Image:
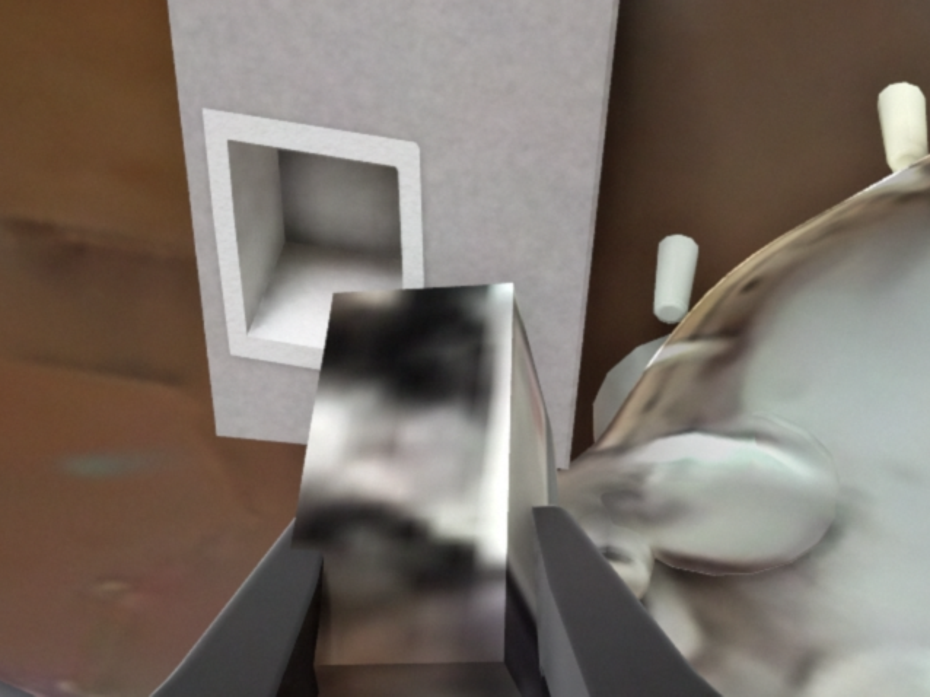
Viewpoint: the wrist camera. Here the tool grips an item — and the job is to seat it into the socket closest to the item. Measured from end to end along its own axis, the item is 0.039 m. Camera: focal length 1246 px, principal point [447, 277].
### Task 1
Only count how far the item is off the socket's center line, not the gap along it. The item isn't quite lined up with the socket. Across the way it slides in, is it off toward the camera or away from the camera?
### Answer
toward
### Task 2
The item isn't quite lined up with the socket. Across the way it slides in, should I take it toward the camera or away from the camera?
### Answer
away
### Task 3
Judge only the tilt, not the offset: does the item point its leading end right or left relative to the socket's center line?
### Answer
left
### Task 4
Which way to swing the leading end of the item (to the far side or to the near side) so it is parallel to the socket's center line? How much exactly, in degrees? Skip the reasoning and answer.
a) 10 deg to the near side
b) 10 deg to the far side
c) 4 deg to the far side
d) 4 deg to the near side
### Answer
b
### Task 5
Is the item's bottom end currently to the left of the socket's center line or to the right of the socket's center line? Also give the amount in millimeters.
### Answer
18 mm right
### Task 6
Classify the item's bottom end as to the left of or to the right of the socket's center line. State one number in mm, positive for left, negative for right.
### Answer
-18
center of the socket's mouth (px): [319, 256]
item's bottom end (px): [451, 374]
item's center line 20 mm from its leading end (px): [444, 541]
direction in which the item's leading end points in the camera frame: [0.04, -0.72, 0.69]
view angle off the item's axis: 51 deg
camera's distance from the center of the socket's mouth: 16.1 cm
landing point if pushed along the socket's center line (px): [478, 219]
